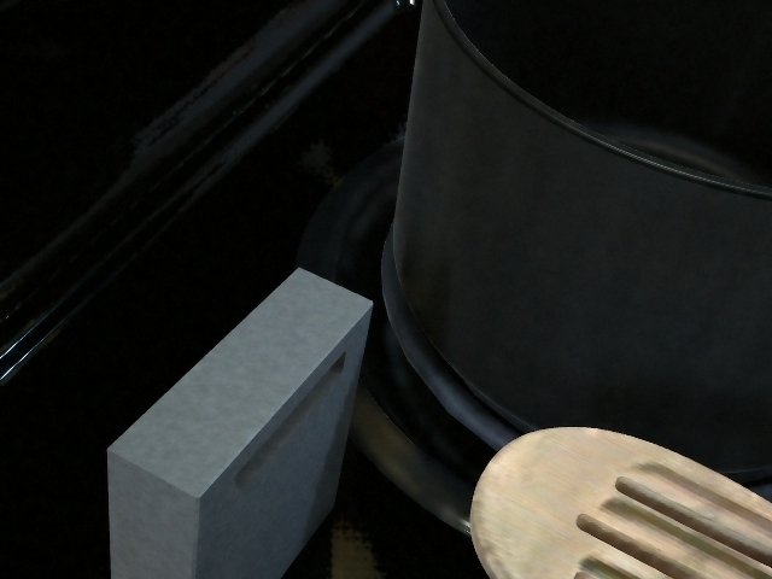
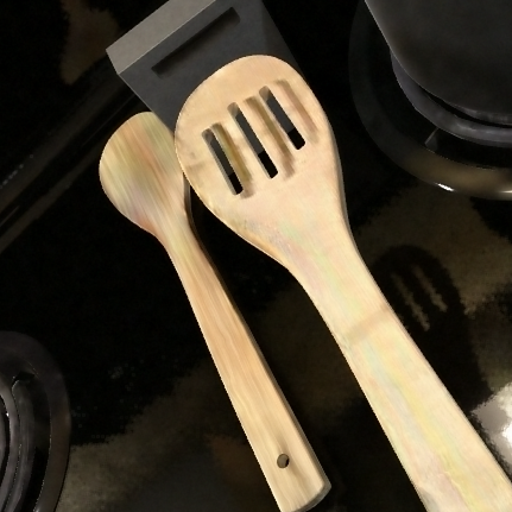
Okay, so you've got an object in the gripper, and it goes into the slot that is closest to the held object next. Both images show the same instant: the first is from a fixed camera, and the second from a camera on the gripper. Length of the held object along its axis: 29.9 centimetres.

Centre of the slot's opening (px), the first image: (293, 422)
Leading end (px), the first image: (482, 476)
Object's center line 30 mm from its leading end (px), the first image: (619, 543)
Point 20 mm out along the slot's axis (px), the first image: (370, 462)
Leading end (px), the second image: (216, 78)
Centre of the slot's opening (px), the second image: (197, 46)
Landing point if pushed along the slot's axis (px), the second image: (183, 24)
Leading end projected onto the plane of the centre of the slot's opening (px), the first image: (299, 385)
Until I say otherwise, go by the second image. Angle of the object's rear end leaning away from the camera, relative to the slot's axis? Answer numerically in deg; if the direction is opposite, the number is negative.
-1
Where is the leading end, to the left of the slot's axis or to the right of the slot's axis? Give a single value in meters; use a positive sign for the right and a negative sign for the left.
-0.0002
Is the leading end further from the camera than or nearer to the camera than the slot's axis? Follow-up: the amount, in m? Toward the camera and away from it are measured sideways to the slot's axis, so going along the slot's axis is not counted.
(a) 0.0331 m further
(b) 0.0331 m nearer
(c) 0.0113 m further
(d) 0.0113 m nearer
d
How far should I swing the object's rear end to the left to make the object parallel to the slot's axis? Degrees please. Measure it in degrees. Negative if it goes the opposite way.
0
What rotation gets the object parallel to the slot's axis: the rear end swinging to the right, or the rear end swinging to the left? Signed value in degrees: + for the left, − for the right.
0
